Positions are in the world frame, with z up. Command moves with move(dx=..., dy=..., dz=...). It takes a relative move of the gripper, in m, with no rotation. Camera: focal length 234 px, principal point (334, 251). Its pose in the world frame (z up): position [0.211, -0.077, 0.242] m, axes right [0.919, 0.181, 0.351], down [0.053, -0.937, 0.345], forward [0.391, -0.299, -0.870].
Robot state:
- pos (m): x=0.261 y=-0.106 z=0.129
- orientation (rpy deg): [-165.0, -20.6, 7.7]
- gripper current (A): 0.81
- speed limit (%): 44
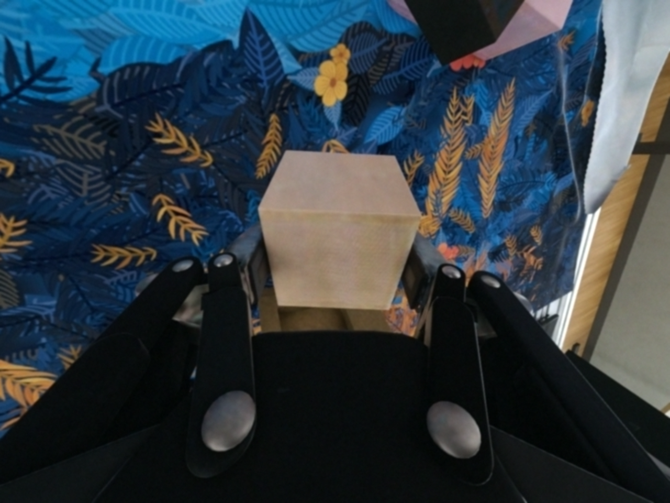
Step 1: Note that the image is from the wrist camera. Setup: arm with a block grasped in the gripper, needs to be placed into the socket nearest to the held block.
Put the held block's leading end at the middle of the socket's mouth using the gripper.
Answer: move(dx=0.012, dy=-0.074, dz=-0.033)
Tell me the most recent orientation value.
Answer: [-165.0, -20.6, 7.7]
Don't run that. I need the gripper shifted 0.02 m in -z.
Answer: move(dx=0.000, dy=0.000, dz=-0.020)
